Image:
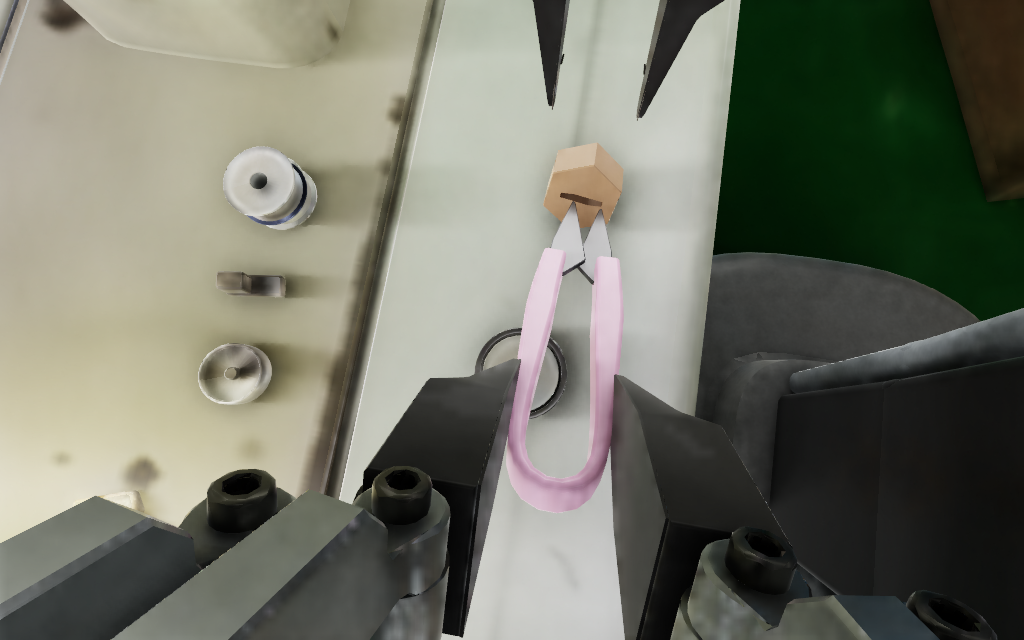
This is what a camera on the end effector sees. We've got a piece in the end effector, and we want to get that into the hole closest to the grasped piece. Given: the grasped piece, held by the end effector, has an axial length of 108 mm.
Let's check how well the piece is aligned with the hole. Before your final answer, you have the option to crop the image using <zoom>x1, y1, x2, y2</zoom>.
<zoom>510, 150, 670, 310</zoom>
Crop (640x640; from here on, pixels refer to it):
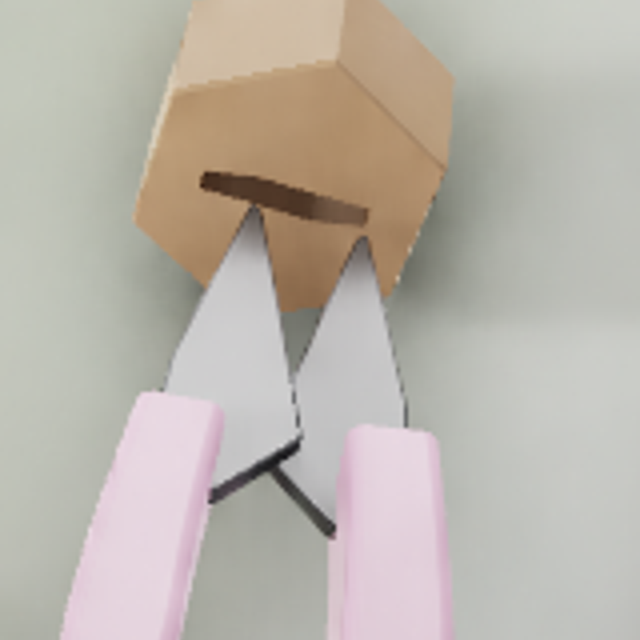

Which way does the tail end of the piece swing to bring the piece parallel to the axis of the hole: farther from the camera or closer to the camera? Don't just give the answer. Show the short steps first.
If it were straight, the piece would be seen about 36° from end-on
It's seen about 29° from end-on
Its tail end leans 36 - 29 = 7° closer to the camera, so its leading end points farther from the camera
Answer: Farther

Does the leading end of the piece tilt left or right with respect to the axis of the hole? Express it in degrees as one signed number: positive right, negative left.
0

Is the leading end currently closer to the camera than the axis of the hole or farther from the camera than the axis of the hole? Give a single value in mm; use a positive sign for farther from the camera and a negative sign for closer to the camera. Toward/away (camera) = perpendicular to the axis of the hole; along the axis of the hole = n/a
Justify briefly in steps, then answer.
Leading end at (308, 225), hole at (284, 198)
Gap along the axis ≈ 3.2 mm
Pushed straight in, it lands at (312, 203)
Its miss has a component of 0.6 px farther from the camera
Scale that way ≈ 10.02 px/mm
Offset = 0.6 / 10.02 = 0.1 mm
Answer: 0.1

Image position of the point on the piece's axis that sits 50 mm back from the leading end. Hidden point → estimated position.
(259, 600)

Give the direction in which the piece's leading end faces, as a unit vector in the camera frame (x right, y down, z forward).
[0.17, -0.65, 0.74]
